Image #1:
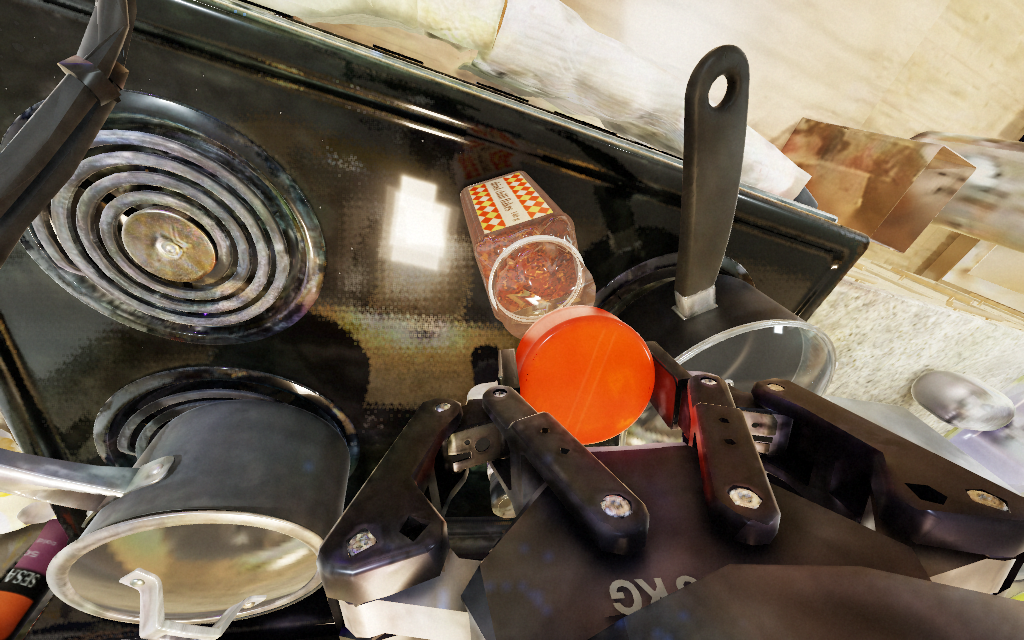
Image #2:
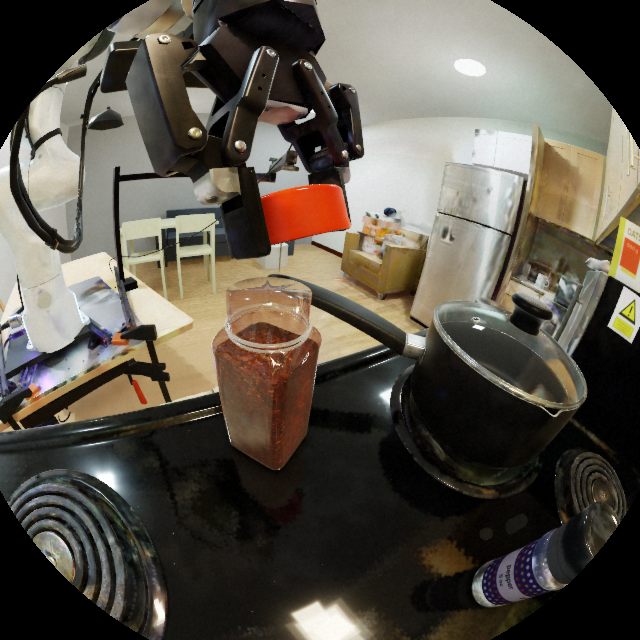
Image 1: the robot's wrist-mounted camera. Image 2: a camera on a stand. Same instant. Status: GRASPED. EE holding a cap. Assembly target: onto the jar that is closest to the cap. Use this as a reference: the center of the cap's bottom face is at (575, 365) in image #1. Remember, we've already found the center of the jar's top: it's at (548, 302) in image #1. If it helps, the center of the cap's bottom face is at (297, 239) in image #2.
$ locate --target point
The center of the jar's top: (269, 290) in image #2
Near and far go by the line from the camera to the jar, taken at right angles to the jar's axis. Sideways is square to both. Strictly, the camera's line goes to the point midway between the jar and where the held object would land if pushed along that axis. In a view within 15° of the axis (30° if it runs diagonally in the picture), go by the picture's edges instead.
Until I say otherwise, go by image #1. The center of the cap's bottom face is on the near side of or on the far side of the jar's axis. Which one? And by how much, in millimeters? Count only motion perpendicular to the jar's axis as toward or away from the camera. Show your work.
Image #1: leading end at (575, 365), jar at (548, 302)
Image #2: leading end at (297, 239), jar at (269, 290)
Let g be the gap along the axis, d the offset away from image #1's camera, and s the offset to the right in image #1
s ≈ -1.8 mm
In image #1 it looks 31.0 mm out along the axis: 0.58 g + 0.82 d + 0.01 s = 31.0
In image #2 it looks 27.0 mm out along the axis: 0.92 g - 0.15 d + 0.35 s = 27.0
Solving: g = 32.5 mm, d = 14.9 mm
=> far side, 14.9 mm
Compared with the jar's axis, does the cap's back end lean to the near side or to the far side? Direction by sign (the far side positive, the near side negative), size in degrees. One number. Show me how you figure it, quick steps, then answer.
If it were straight, the cap would be seen about 46° from end-on
It's seen about 25° from end-on
Its back end leans 46 - 25 = 21° to the near side, so its leading end points to the far side
=> -21
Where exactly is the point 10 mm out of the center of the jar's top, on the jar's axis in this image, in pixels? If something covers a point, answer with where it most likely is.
(553, 313)
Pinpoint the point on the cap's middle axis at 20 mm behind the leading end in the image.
(587, 382)
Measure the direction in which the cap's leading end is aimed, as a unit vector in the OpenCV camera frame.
[-0.08, -0.23, 0.97]
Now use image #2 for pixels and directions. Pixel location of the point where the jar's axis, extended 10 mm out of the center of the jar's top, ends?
(270, 274)
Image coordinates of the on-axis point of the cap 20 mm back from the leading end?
(288, 202)
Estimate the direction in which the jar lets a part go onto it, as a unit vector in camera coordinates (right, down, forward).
[-0.12, 0.87, 0.47]
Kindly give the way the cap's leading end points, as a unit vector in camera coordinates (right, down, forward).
[0.22, 0.92, 0.32]
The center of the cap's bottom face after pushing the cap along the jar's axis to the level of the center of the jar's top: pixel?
(292, 296)
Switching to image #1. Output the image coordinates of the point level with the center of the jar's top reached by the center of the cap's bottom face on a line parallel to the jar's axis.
(555, 325)
